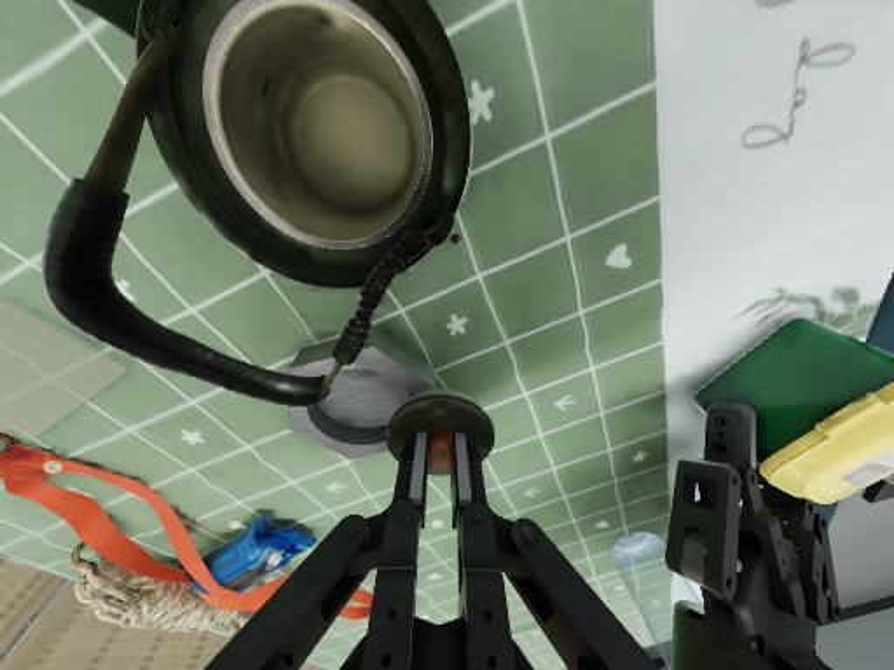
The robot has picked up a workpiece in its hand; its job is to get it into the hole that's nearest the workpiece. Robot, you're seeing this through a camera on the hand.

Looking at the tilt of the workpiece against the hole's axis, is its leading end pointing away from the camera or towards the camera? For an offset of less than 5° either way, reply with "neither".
neither
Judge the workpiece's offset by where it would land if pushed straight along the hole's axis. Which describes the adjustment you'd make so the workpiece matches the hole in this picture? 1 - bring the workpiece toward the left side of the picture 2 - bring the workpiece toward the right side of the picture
1
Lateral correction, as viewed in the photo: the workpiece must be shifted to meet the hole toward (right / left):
Left
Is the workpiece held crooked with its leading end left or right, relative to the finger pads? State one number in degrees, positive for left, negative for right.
0
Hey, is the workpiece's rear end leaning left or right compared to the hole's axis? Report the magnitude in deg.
Left, 5°
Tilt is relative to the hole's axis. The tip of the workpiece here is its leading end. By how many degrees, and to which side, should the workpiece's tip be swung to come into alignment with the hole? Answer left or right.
5 degrees, left
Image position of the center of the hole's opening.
[360, 410]
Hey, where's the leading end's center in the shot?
[440, 421]
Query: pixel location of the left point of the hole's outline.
[306, 409]
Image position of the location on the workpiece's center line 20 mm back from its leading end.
[440, 450]
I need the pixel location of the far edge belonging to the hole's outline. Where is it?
[361, 445]
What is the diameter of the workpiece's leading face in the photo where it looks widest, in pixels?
85 px
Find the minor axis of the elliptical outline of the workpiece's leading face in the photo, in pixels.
62 px
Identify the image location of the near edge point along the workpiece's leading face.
[445, 388]
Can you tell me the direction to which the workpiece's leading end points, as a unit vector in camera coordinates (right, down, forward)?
[-0.01, -0.48, 0.88]
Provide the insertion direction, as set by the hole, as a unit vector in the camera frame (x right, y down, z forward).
[-0.10, -0.50, 0.86]
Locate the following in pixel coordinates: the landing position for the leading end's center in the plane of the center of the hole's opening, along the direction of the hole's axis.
[439, 408]
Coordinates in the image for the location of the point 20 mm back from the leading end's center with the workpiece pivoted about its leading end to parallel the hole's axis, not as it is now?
[443, 450]
